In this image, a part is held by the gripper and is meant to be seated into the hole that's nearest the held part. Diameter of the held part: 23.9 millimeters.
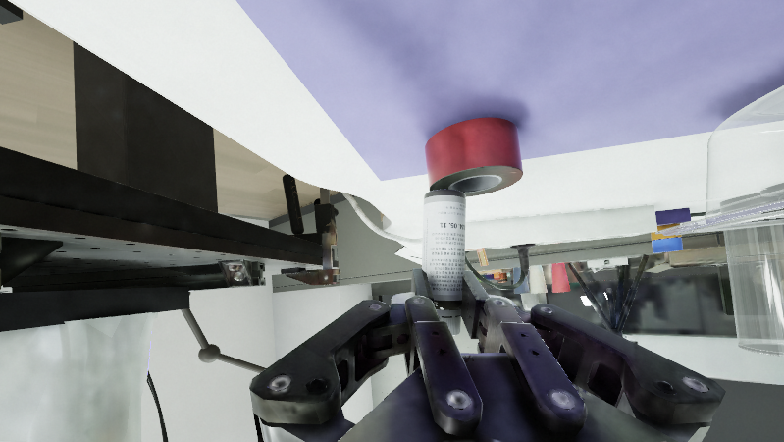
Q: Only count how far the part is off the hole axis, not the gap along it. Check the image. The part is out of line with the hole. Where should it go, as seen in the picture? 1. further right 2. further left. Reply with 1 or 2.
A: 1
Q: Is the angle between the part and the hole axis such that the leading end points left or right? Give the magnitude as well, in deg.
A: Right, 7°
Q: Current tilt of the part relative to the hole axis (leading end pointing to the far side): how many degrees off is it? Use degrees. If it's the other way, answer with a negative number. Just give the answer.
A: 0
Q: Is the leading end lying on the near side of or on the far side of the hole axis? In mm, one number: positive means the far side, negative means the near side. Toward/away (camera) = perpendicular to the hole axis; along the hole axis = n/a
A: -4.3
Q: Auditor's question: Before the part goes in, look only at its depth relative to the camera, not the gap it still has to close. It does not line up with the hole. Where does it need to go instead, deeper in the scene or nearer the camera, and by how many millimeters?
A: Deeper in the scene, 4.3 mm
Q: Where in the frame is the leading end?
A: [444, 194]
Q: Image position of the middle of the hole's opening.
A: [474, 184]
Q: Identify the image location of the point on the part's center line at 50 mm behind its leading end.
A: [442, 282]
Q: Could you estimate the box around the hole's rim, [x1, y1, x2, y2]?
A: [451, 176, 499, 192]
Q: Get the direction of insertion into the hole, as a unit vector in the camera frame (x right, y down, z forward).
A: [-0.09, -0.99, 0.05]
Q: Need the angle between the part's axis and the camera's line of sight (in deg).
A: 75°
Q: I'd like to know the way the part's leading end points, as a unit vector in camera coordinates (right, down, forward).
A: [0.03, -1.00, 0.02]
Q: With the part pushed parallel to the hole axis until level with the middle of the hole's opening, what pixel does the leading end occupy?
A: [444, 187]
